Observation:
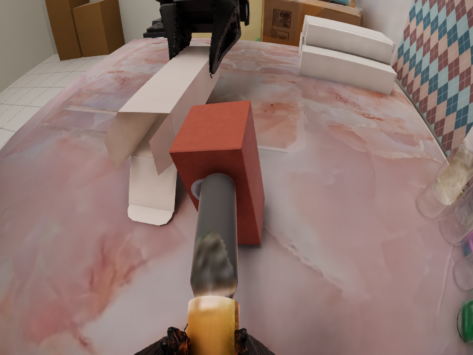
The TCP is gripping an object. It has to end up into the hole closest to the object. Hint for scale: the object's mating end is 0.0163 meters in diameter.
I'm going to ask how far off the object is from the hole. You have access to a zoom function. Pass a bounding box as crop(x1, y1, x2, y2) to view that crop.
crop(120, 130, 320, 330)
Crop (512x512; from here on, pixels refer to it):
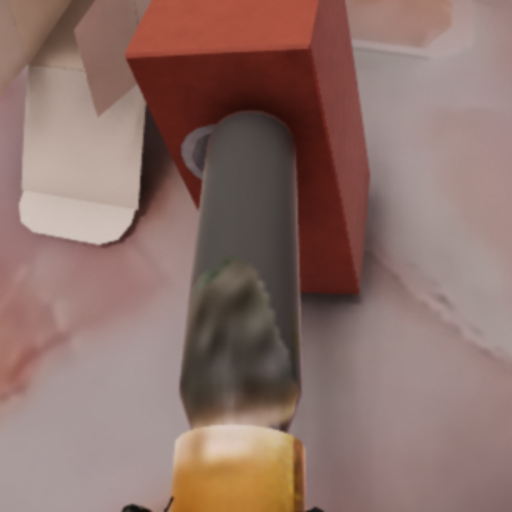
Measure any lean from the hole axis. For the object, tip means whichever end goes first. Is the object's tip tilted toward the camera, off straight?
No.
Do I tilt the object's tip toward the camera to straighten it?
Yes.
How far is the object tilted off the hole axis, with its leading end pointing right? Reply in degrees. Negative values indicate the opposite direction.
-7
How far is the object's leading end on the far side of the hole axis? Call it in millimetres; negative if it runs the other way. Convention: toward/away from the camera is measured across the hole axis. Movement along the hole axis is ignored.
-10.0
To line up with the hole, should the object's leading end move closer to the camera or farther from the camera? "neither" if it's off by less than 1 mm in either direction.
farther
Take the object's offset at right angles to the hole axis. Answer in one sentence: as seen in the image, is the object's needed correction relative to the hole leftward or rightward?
Its needed correction is leftward.
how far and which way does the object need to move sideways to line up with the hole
2.5 mm left
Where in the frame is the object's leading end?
(251, 143)
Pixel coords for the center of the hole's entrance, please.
(233, 161)
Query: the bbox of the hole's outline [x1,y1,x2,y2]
[191, 131, 277, 187]
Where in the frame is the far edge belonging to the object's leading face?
(244, 173)
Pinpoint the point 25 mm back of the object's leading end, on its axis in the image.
(246, 246)
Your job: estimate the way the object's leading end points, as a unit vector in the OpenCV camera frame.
[-0.02, -0.63, 0.78]
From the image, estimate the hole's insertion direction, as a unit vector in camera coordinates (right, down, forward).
[0.14, -0.73, 0.67]
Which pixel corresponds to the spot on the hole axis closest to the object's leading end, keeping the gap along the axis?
(231, 170)
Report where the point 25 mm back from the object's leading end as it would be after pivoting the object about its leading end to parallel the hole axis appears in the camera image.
(223, 258)
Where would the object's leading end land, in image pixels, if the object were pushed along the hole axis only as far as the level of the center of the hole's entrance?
(254, 133)
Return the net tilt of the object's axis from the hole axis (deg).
12
